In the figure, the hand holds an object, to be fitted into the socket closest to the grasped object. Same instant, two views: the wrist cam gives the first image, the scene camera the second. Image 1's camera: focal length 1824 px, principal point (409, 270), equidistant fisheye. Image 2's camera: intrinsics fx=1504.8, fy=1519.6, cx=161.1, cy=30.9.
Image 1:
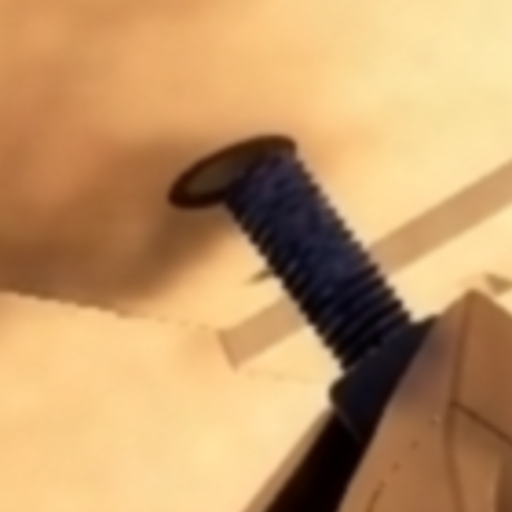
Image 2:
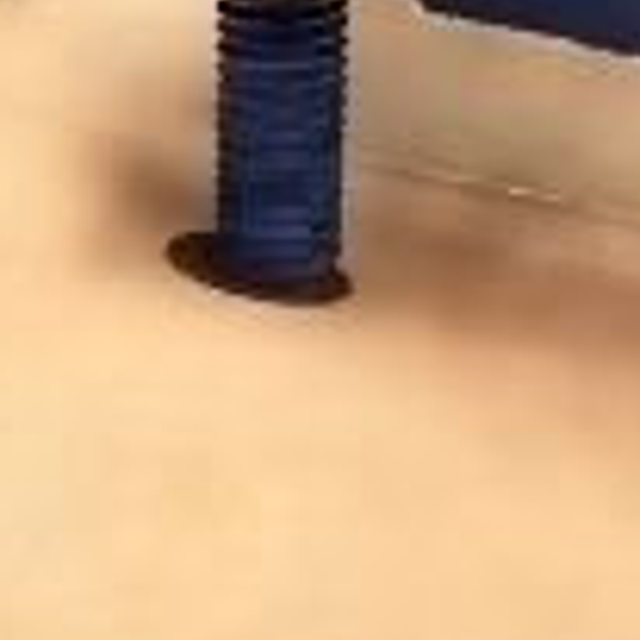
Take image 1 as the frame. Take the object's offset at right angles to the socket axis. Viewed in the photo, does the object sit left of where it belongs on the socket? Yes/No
No

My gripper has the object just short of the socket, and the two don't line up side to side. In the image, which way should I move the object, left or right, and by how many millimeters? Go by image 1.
Left, 2.0 mm

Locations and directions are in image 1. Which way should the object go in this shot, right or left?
It should go left.

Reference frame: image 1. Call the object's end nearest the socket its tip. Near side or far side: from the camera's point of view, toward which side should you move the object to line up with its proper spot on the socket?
Far side

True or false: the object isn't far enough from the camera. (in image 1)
True

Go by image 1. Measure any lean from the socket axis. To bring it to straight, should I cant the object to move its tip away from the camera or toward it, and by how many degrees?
Tip away from the camera, 6°

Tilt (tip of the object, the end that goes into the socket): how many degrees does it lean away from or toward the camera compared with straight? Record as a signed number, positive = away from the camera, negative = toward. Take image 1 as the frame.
-6°

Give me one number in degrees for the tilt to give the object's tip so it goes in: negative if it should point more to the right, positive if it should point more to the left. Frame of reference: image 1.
-10°

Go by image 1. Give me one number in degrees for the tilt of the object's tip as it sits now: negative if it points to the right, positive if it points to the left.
+10°
